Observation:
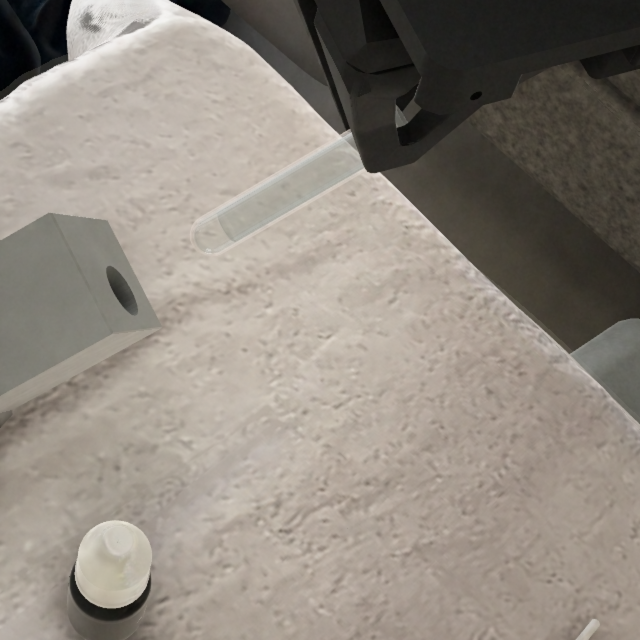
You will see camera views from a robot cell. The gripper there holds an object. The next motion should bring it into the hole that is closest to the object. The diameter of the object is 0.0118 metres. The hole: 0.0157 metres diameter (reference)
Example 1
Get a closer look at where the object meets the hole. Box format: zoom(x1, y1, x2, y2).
zoom(60, 100, 380, 420)
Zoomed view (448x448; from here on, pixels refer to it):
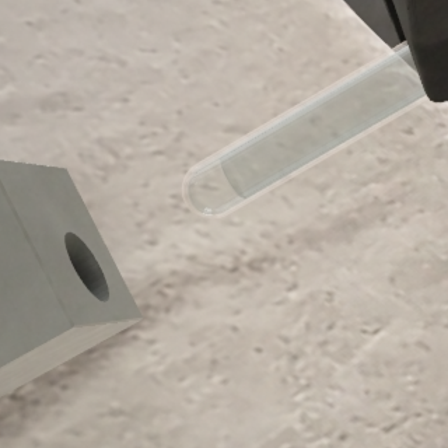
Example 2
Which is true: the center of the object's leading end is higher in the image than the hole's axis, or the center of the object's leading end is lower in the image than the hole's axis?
higher
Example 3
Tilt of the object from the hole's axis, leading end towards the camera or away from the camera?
away
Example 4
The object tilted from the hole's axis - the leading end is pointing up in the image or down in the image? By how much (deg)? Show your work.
Leading end at [187, 204]
50 mm back along its center line: [405, 76]
If it were straight, that would be at [409, 80]
The difference has a component of 4.7 px up in the image
At about 5.28 px/mm, that's 4.7 / 5.28 = 0.9 mm
Its rear end leans asin(0.9 / 50) = 1° that way, so its leading end points down in the image
So: down, 1 degree
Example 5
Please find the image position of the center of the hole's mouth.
[87, 266]
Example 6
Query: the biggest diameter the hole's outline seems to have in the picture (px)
79 px
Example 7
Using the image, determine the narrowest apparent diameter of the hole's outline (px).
23 px
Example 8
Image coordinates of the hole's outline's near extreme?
[76, 272]
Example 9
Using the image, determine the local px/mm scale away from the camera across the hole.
1.5
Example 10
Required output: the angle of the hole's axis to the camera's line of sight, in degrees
73 degrees
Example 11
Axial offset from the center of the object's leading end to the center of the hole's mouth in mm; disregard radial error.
24.5 mm
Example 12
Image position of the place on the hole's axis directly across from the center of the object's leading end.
[191, 208]
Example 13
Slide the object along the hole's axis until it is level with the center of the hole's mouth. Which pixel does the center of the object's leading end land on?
[81, 263]
